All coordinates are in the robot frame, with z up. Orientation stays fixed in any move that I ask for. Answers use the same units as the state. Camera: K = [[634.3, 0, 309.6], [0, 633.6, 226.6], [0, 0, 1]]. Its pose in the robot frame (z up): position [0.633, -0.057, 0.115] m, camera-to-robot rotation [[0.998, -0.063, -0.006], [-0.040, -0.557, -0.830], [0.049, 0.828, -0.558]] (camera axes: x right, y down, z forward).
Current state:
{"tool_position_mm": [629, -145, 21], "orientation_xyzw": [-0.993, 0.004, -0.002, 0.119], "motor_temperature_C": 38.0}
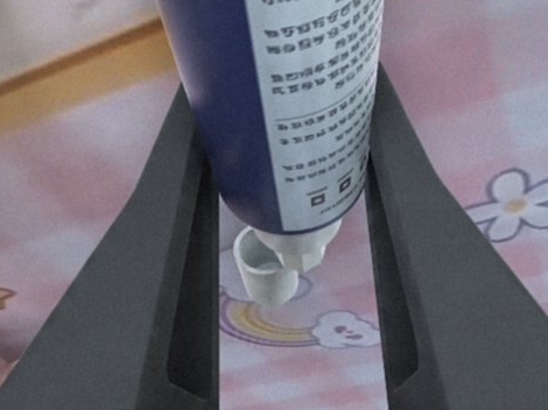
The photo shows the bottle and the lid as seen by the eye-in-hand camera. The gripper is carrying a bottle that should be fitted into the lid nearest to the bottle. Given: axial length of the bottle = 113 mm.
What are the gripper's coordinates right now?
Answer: [629, -145, 21]
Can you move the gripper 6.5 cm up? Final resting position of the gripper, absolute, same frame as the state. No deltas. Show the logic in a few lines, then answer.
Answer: Now at [629, -145, 21]
Move by [0, 0, 65]
x: 629 + 0 = 629
y: -145 + 0 = -145
z: 21 + 65 = 86
So: [629, -145, 86]
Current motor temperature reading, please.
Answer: 38.0 C
